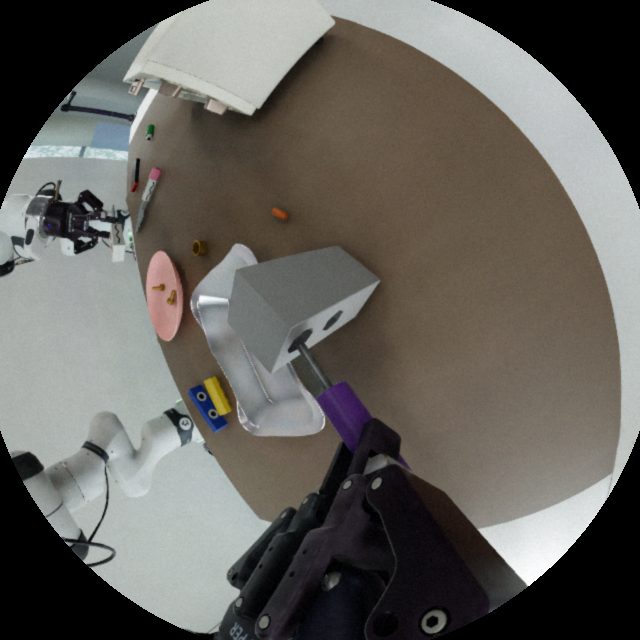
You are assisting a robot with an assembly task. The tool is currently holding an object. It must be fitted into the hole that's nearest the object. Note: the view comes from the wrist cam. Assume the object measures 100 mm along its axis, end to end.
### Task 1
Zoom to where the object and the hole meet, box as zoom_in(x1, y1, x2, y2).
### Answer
zoom_in(280, 290, 440, 450)
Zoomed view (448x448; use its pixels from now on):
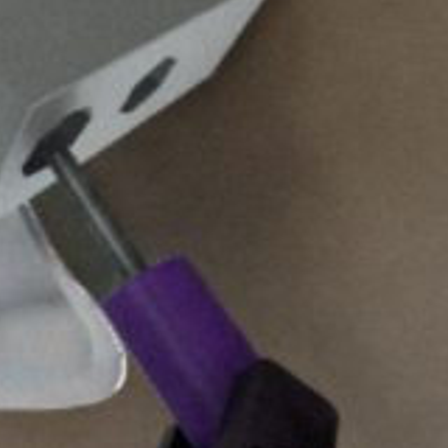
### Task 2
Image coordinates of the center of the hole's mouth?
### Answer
(57, 142)
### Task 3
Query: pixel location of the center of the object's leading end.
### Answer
(57, 154)
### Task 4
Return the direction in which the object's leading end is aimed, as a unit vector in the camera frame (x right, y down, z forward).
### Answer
[-0.53, -0.70, 0.49]
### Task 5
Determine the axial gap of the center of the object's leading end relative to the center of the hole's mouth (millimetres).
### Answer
4.1 mm
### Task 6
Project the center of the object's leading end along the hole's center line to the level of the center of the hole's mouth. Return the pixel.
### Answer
(45, 141)
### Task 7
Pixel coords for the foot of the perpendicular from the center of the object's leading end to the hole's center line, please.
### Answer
(69, 154)
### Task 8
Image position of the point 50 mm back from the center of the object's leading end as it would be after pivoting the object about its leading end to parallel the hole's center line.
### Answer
(215, 312)
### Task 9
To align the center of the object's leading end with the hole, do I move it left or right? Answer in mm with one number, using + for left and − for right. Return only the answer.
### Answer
-2.0
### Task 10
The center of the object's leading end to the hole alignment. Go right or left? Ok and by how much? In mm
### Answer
Right, 2.0 mm
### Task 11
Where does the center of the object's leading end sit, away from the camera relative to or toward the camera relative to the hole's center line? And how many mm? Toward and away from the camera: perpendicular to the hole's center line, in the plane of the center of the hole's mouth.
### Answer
Unclear from this view: somewhere between 16.0 mm toward and 5.0 mm toward. A closer look or another angle would help.
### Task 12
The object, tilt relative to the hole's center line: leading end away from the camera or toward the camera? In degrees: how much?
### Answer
Away, 13°
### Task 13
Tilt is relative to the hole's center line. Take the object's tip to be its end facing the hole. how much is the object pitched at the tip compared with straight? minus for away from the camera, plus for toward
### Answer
-13°
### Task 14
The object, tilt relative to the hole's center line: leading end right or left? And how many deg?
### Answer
Right, 10°
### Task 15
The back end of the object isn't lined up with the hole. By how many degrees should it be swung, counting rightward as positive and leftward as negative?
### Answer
+10°
